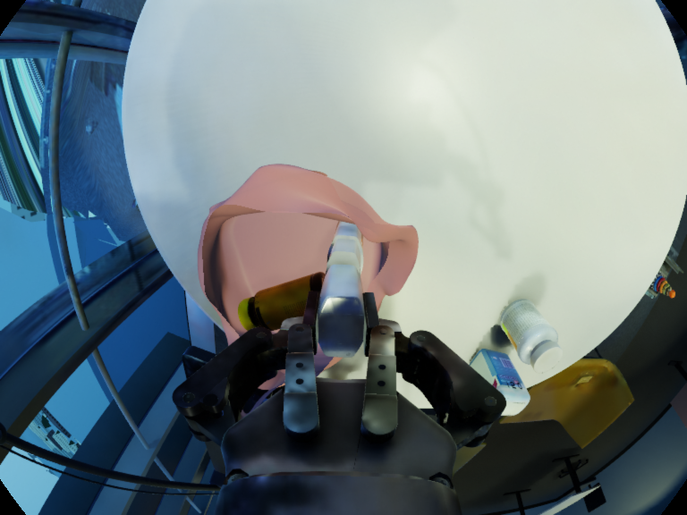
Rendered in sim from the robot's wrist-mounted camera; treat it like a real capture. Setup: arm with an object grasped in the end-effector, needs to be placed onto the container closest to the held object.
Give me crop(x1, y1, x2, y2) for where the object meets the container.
crop(270, 230, 420, 380)
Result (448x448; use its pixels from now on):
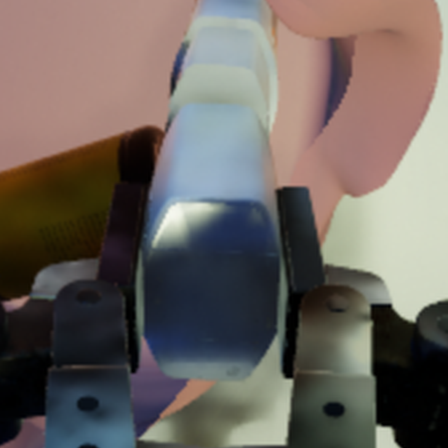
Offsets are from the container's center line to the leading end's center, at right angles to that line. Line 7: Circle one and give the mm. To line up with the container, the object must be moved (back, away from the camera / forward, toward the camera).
Forward, toward the camera, 10.5 mm
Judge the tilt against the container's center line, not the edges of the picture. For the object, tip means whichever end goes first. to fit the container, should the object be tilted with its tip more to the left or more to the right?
right
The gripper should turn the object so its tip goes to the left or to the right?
So the tip goes to the right.
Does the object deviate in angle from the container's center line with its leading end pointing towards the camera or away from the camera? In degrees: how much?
Away, 2°
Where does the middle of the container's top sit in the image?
(216, 142)
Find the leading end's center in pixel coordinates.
(214, 188)
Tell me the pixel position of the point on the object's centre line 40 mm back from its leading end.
(210, 284)
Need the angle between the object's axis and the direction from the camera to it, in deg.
29°
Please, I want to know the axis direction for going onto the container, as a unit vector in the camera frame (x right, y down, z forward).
[0.07, -0.39, 0.92]
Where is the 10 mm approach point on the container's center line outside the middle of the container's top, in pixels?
(213, 161)
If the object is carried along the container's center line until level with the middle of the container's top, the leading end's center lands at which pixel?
(215, 180)
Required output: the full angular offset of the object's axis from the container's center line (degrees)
4°
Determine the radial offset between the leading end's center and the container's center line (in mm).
10.6 mm
